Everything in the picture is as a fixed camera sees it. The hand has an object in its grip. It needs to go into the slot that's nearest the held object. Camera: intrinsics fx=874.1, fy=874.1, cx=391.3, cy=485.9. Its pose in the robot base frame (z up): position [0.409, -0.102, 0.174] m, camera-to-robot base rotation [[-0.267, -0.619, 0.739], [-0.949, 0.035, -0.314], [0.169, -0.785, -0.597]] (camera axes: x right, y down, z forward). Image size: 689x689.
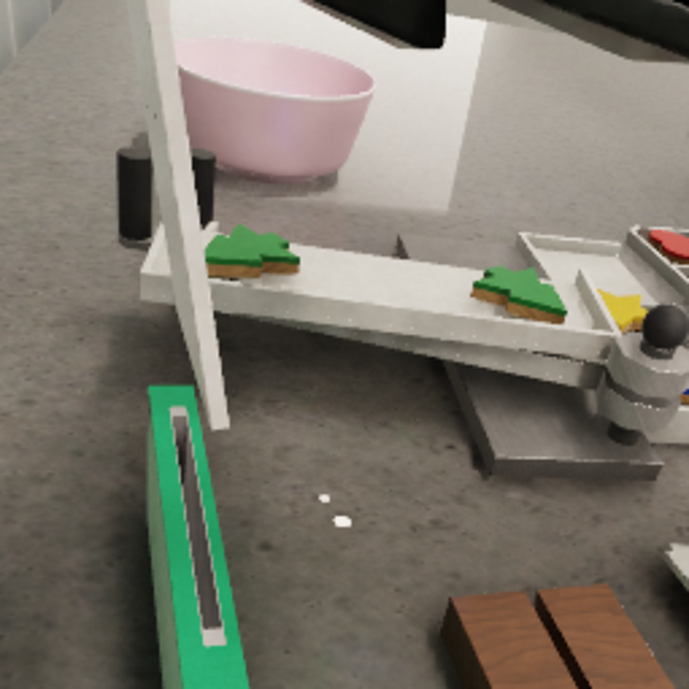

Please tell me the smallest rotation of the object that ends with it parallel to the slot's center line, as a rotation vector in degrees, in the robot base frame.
[9, -12, 0]
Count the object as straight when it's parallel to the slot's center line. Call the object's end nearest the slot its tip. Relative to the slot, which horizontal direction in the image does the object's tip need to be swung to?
Left
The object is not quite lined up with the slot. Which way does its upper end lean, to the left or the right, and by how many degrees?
To the left, 10.6°
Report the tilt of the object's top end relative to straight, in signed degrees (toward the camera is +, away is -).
-11.2°
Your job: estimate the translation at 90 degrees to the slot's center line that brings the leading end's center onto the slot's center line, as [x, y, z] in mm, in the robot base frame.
[0.0, -0.3, 0.0]
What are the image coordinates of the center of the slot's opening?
[193, 507]
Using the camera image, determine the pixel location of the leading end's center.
[198, 359]
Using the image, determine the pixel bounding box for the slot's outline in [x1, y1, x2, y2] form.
[171, 416, 222, 629]
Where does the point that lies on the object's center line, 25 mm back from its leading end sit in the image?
[178, 230]
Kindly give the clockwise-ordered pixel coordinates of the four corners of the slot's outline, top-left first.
[171, 416], [186, 416], [222, 628], [202, 629]
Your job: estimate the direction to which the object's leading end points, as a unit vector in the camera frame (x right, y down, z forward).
[0.04, 0.88, 0.47]
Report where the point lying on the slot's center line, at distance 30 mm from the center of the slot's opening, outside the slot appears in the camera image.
[198, 393]
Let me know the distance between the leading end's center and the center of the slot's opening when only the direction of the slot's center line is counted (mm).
37.8
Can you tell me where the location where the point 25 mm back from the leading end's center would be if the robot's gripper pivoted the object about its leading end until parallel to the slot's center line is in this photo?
[204, 238]
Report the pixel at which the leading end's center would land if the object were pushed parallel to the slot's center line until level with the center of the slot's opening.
[192, 507]
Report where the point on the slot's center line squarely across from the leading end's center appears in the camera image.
[200, 359]
